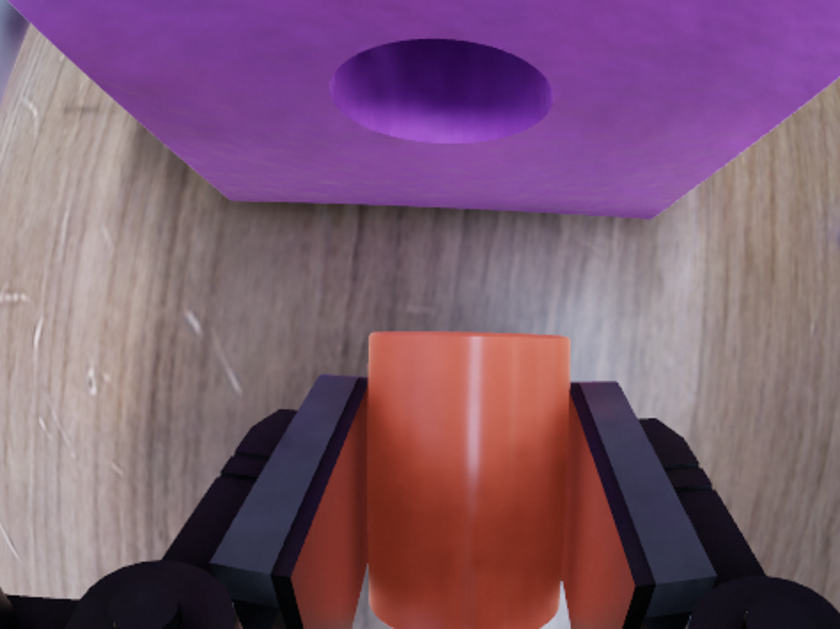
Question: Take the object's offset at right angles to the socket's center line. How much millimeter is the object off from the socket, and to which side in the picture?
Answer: 5 mm to the right
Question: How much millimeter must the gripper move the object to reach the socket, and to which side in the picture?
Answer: 5 mm to the left
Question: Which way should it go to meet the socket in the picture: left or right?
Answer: Left
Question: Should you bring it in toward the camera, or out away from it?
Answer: In toward the camera
